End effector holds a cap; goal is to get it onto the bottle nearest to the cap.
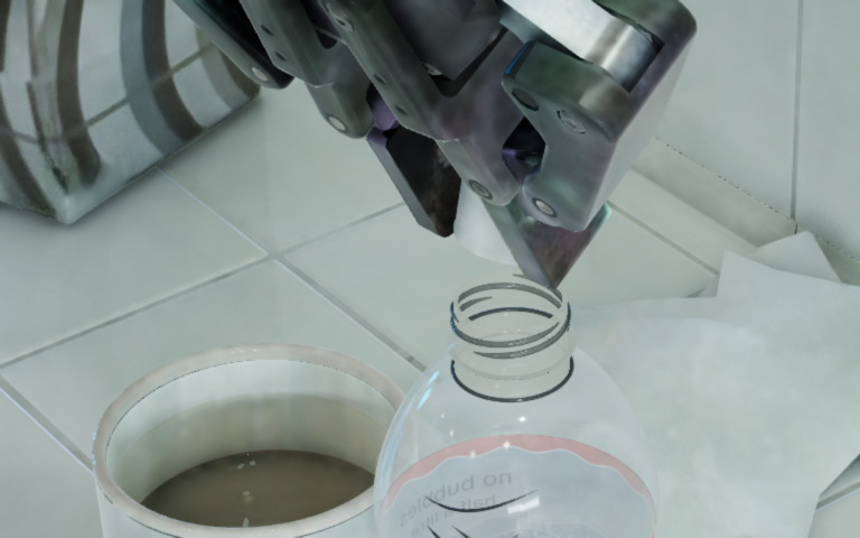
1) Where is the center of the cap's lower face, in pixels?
(514, 236)

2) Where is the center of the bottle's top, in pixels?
(510, 299)

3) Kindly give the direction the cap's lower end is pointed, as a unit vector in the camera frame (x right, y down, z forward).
[-0.12, 0.88, 0.47]

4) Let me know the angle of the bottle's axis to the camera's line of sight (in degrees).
57 deg

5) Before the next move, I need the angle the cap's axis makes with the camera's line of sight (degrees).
63 deg

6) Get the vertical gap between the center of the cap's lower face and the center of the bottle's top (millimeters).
12.7 mm

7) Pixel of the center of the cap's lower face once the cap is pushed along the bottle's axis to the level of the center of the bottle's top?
(516, 287)

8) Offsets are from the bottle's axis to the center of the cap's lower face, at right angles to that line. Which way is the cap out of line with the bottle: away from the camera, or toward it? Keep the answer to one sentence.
It is out of line away from the camera.

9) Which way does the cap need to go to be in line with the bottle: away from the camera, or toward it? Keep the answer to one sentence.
It needs to go toward the camera.

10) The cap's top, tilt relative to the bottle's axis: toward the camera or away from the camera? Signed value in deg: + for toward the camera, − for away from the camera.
-5

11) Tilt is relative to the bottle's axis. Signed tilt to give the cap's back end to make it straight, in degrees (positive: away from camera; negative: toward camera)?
-5°

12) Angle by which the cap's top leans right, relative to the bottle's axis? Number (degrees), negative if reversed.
9

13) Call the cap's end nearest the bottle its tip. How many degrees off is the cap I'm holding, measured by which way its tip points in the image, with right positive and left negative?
-9°

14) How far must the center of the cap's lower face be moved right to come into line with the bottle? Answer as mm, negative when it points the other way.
-1.4

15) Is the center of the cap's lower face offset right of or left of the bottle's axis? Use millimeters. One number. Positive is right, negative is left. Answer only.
1.4
